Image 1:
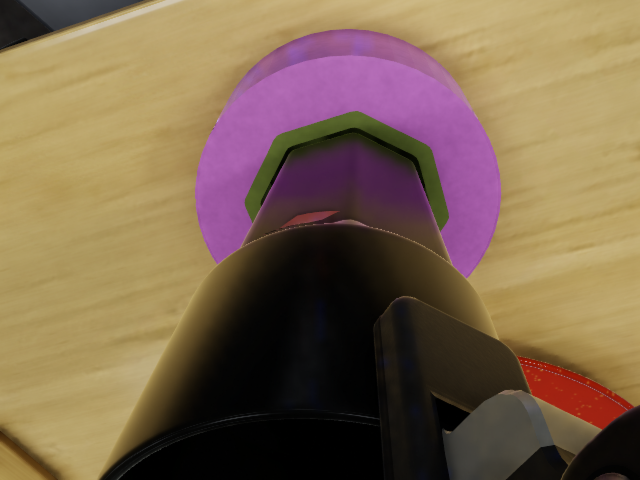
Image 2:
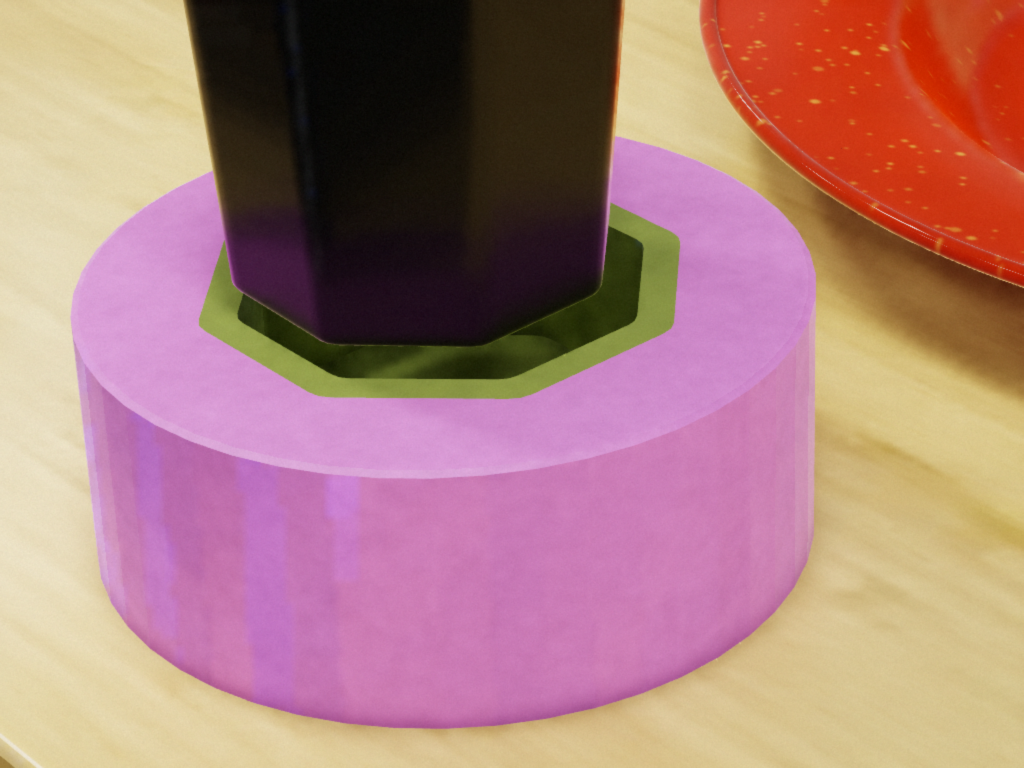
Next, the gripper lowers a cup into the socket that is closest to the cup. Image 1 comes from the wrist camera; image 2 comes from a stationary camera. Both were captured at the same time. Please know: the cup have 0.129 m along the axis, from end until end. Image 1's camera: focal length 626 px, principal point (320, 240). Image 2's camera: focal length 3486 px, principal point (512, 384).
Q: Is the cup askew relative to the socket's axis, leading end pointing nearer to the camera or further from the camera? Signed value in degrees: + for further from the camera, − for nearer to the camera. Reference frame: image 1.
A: 0
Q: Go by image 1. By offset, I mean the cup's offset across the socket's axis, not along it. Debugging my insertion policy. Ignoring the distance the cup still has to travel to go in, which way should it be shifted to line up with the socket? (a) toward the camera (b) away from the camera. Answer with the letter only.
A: b
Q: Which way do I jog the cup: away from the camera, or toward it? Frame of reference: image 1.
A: away
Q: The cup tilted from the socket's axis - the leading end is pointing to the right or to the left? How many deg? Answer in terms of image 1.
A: right, 2 degrees
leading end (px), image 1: (346, 209)
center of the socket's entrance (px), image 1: (346, 210)
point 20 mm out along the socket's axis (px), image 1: (347, 239)
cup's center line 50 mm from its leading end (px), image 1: (340, 295)
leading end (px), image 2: (423, 255)
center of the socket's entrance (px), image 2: (443, 280)
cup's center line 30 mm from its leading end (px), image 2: (414, 59)
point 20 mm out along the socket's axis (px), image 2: (436, 150)
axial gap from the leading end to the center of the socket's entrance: 4.6 mm
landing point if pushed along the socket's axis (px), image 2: (424, 284)
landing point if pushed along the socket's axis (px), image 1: (346, 202)
